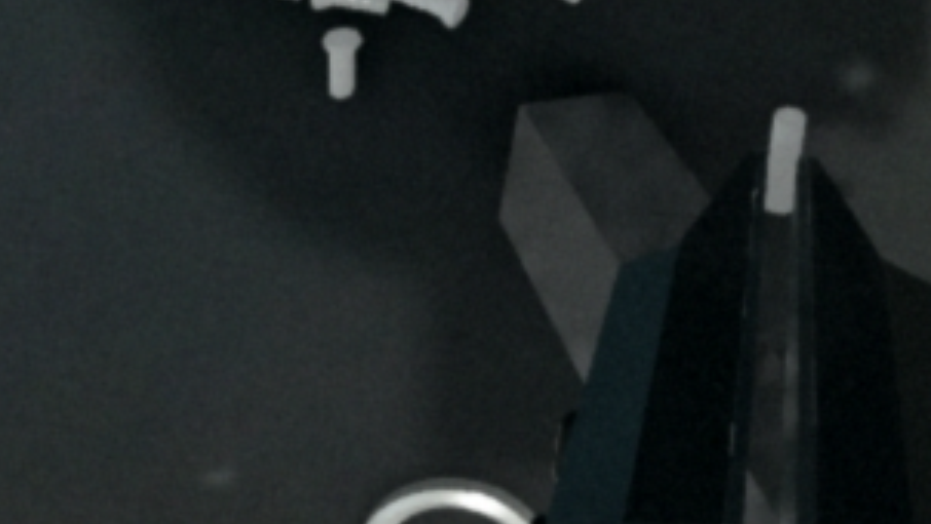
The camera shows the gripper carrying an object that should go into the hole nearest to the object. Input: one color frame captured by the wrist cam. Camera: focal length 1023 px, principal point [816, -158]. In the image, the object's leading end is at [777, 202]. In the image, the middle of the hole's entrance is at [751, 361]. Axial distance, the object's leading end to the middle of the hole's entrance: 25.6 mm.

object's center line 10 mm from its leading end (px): [787, 133]
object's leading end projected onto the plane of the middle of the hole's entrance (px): [732, 370]

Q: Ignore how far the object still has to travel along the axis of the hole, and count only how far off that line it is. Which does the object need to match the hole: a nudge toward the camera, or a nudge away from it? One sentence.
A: It needs a nudge away from the camera.

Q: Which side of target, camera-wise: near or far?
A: Near.

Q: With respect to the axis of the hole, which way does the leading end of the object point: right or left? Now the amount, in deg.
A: 5.8° right

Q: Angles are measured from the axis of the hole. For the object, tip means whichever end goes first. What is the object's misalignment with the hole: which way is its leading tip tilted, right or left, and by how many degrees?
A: Right, 5.8 degrees
